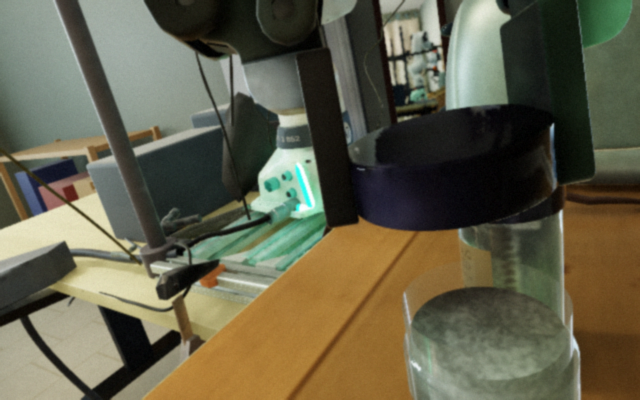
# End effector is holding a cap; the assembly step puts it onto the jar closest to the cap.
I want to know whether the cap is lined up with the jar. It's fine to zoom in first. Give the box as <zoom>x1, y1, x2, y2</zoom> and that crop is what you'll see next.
<zoom>290, 50, 640, 400</zoom>
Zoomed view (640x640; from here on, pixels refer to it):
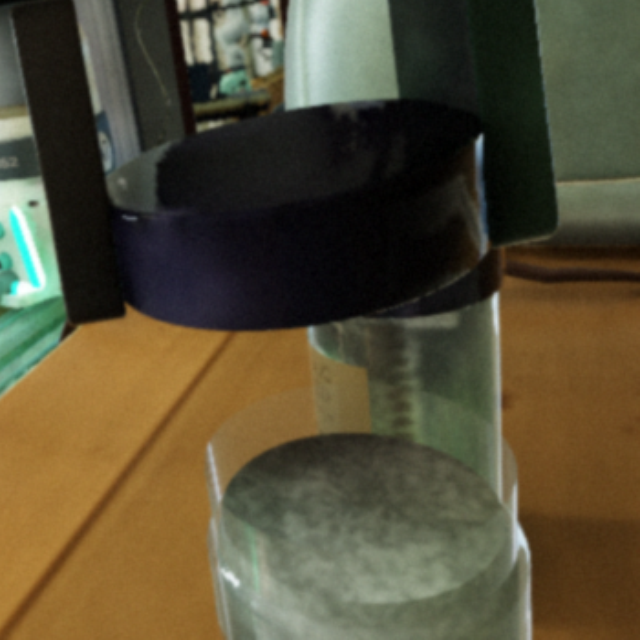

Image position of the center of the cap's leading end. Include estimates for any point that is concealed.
(290, 249)

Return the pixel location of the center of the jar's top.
(354, 505)

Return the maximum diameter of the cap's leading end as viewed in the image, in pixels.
380

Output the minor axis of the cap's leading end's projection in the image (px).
135

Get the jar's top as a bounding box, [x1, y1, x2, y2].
[221, 432, 507, 603]

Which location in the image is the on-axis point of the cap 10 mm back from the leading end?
(278, 173)

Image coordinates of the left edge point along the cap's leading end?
(120, 273)

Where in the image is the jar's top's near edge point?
(367, 604)

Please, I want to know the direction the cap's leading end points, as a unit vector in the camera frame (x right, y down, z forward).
[0.25, 0.91, 0.34]

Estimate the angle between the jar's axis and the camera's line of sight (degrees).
52.5

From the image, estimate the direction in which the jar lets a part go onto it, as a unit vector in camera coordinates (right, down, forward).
[0.20, 0.93, 0.32]

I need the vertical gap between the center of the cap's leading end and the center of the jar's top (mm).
38.5

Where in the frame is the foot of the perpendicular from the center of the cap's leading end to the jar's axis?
(331, 246)

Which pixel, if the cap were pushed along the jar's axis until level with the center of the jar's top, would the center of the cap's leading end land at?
(317, 502)

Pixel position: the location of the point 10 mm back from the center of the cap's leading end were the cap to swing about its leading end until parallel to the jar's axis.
(282, 172)

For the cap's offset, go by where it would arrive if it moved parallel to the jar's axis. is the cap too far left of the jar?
yes

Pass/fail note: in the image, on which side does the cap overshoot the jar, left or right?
Left

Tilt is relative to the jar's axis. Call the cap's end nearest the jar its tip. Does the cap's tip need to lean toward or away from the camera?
It needs to lean toward the camera.

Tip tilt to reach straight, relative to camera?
1.7° toward the camera.

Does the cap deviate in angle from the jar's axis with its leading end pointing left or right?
Right

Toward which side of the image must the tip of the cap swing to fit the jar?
Left

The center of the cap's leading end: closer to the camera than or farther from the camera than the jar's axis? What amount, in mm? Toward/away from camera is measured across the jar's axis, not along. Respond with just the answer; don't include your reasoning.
0.5 mm farther
